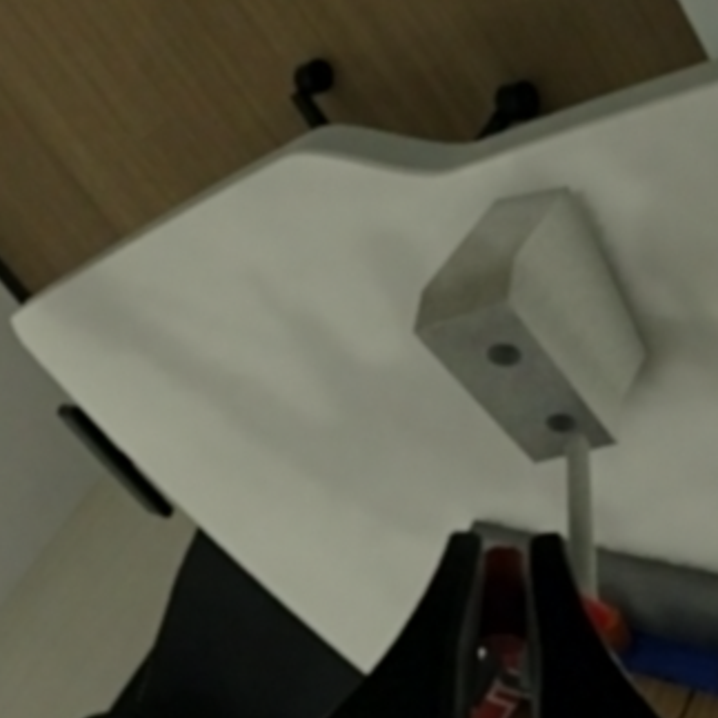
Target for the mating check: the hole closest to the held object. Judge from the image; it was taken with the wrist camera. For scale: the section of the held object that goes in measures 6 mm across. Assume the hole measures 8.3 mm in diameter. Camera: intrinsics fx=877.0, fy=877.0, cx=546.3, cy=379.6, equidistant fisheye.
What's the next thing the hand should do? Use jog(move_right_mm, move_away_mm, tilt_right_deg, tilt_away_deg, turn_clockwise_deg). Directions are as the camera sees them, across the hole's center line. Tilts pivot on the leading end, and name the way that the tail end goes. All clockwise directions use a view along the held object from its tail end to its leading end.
jog(-4.3, 3.0, -4, 7, 0)
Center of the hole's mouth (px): (561, 423)
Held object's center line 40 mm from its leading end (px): (581, 568)
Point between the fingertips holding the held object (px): (505, 575)
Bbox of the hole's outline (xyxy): [545, 413, 577, 432]
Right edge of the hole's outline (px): (577, 424)
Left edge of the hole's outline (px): (545, 422)
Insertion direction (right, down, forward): [0.06, -0.78, 0.62]
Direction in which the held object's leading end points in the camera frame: [0.00, -0.70, 0.72]
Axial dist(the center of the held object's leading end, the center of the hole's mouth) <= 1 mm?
No
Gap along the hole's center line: 0.0056 m
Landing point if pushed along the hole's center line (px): (578, 417)
